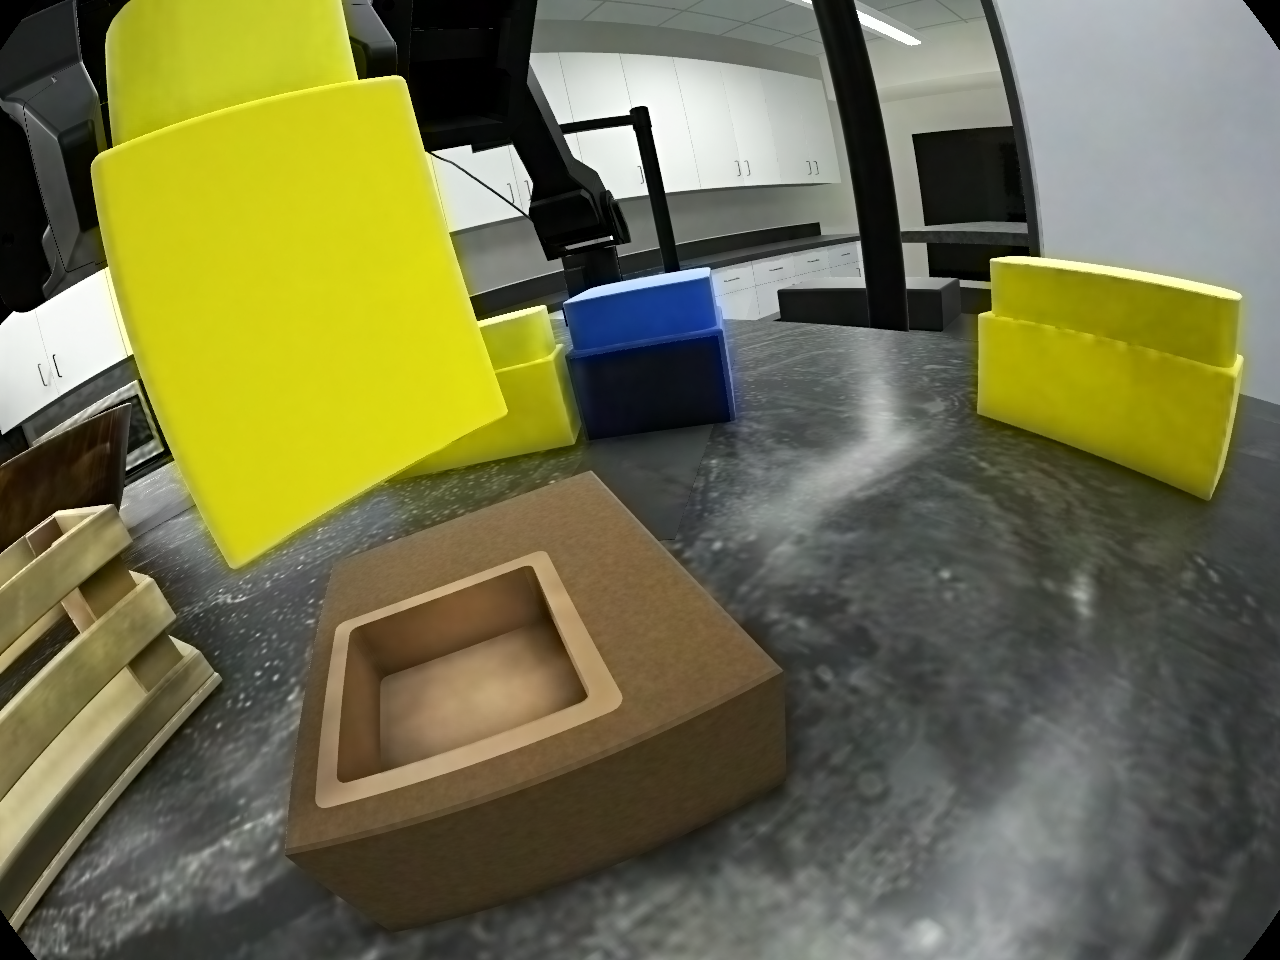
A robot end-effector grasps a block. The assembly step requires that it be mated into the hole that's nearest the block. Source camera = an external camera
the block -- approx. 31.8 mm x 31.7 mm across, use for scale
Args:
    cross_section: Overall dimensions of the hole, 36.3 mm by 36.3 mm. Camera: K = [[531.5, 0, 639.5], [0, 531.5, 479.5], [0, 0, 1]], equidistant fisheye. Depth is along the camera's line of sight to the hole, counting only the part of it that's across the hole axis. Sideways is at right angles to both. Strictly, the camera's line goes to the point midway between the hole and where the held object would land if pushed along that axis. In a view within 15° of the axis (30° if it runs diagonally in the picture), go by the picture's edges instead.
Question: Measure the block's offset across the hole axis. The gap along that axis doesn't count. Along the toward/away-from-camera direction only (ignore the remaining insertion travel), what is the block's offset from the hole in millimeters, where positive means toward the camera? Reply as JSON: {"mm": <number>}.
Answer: {"mm": 3.7}
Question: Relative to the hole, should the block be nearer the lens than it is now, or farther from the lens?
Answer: Farther
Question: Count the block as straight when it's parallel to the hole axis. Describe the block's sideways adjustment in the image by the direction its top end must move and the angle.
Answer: Right, 2°
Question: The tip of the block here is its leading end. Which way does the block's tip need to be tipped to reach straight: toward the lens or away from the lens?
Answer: Away from the lens, by 3°.
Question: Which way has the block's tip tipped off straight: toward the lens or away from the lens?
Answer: Toward the lens, by 3°.
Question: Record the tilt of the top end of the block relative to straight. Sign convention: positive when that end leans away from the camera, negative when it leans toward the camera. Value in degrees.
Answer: 3°
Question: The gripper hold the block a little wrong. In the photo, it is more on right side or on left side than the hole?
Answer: Left side
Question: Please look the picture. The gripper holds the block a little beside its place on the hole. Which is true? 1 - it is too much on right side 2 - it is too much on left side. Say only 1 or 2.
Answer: 2
